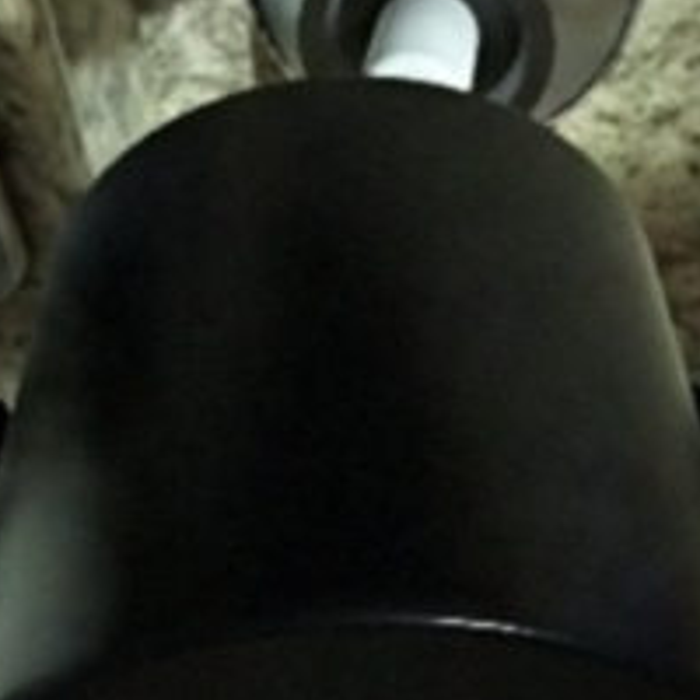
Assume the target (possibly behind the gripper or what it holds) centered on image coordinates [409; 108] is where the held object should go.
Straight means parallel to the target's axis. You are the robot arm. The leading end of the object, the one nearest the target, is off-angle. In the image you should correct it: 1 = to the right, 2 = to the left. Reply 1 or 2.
1
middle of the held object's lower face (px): (352, 334)
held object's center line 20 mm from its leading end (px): (354, 519)
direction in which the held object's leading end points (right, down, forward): [-0.02, -0.65, 0.76]
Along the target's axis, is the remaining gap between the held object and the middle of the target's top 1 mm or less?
no
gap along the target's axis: 0.038 m
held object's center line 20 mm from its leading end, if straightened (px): (309, 511)
